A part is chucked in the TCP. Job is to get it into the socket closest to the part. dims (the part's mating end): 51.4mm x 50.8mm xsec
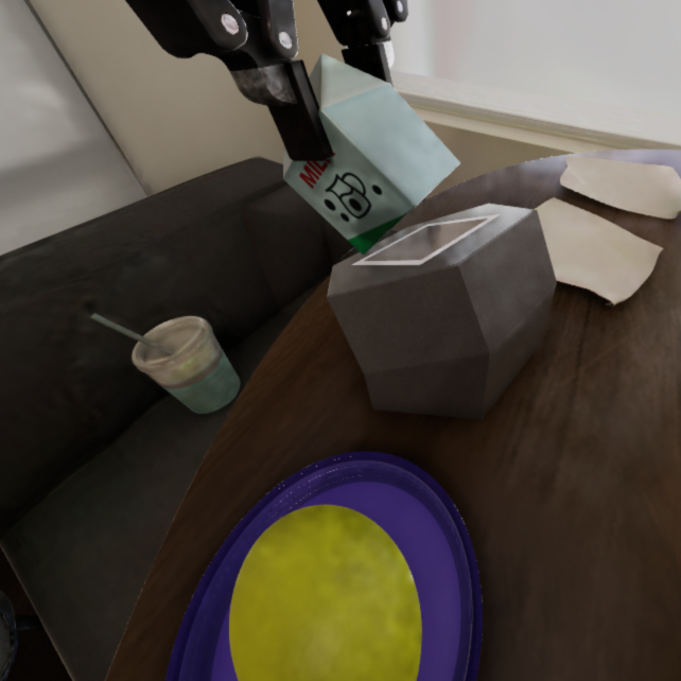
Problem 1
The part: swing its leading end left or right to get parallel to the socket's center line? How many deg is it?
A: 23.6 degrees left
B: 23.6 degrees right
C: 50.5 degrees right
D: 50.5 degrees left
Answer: A
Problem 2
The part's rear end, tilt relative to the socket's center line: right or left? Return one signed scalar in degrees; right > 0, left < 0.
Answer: -23.6
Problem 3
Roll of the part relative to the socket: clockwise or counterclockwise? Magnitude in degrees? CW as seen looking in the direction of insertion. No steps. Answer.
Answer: Counterclockwise, 11.7 degrees
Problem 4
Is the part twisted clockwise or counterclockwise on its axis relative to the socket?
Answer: Counterclockwise
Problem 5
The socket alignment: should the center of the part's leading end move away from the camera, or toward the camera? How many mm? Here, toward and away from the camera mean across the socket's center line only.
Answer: Unclear from this view: probably between 6 mm toward and 6 mm away. A closer look or another angle would help.
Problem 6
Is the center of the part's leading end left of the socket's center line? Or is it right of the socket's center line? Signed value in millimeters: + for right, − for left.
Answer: 0
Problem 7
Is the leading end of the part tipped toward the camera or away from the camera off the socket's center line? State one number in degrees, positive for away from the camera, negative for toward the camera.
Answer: -5.6
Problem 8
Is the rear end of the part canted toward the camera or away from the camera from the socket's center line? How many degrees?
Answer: Away, 5.6 degrees
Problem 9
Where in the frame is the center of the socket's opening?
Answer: (424, 240)
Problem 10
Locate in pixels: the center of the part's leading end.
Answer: (413, 209)
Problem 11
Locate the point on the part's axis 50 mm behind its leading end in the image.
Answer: (342, 136)
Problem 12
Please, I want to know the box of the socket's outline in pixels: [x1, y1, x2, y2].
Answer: [361, 217, 489, 261]
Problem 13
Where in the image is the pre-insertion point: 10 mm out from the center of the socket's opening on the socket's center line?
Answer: (418, 222)
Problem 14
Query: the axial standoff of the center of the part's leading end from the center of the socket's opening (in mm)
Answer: 17 mm
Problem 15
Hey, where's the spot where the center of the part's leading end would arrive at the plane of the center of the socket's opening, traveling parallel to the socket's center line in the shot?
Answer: (424, 239)
